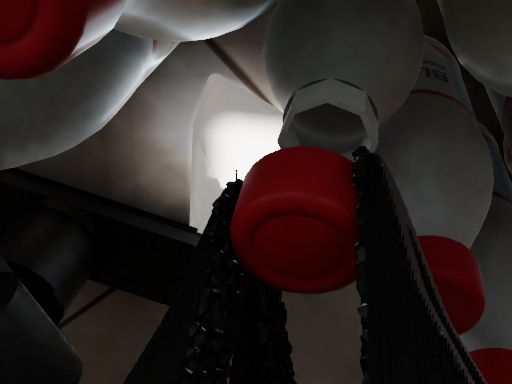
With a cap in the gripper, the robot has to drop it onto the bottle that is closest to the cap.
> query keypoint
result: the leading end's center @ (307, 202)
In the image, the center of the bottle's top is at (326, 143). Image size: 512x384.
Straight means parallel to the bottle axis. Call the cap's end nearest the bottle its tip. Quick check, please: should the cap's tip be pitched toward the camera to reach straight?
No
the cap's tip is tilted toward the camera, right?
yes
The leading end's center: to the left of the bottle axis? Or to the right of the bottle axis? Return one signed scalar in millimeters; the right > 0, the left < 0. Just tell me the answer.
-1.8
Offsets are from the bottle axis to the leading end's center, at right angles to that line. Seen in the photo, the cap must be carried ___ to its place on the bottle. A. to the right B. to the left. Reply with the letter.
A
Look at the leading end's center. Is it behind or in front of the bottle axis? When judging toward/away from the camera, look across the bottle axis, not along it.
behind
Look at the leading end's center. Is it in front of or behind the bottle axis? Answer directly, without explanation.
behind
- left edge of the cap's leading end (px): (241, 190)
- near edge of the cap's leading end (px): (317, 147)
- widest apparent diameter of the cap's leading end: 137 px
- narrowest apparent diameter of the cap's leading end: 103 px
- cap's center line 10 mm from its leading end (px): (301, 234)
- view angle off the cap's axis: 41°
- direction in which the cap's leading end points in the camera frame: [0.20, -0.63, 0.75]
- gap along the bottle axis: 19.7 mm
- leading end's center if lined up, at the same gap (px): (319, 188)
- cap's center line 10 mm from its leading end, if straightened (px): (302, 231)
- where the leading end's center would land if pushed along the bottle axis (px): (316, 156)
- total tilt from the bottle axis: 5°
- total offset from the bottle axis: 4.5 mm
